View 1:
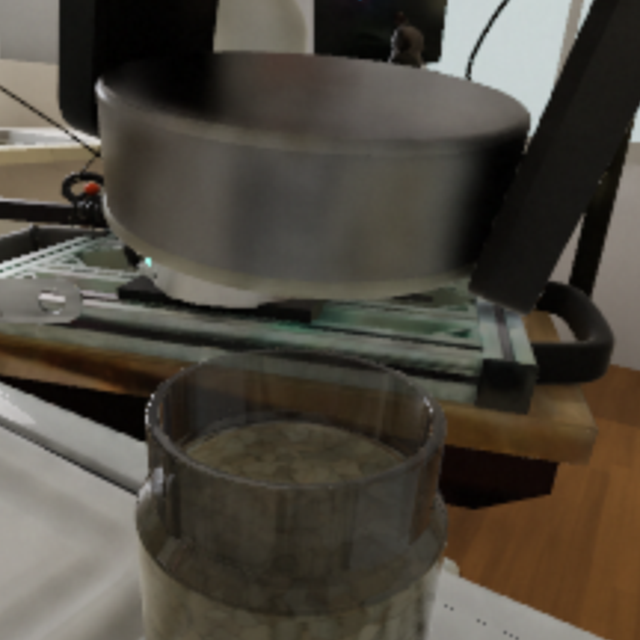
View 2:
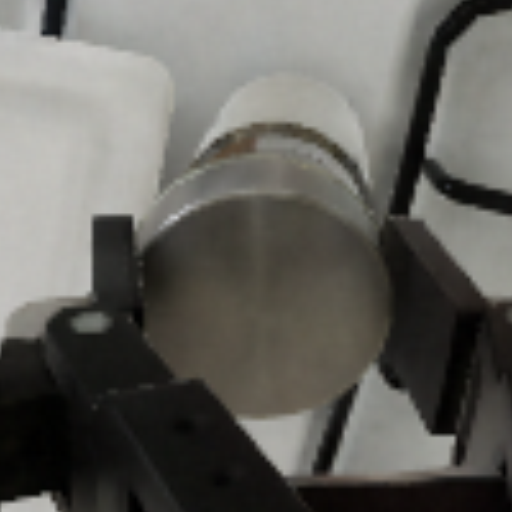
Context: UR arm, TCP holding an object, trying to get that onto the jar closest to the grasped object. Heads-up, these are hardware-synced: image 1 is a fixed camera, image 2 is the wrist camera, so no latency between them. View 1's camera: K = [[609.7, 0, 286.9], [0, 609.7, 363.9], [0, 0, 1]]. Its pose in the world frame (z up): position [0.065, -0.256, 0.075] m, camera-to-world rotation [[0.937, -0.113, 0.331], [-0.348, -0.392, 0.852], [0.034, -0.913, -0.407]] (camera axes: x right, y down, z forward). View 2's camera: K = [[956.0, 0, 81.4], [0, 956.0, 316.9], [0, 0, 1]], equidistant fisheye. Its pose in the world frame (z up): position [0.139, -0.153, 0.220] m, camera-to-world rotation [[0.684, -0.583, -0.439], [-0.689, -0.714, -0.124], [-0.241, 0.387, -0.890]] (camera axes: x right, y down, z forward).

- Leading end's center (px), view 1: [304, 209]
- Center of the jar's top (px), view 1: [296, 403]
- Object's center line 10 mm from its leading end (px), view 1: [311, 120]
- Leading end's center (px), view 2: [257, 273]
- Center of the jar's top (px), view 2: [270, 241]
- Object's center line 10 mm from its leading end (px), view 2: [259, 302]
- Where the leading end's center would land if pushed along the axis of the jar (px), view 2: [266, 230]
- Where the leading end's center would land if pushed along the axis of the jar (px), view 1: [296, 395]

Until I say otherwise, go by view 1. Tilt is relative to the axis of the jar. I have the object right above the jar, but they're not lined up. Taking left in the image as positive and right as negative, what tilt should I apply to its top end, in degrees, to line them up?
2°

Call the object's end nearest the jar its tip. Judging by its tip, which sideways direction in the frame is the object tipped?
Left

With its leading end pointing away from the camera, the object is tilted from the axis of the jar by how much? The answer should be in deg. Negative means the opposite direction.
10

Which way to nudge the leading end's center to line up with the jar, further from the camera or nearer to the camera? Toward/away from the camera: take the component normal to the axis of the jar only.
Nearer
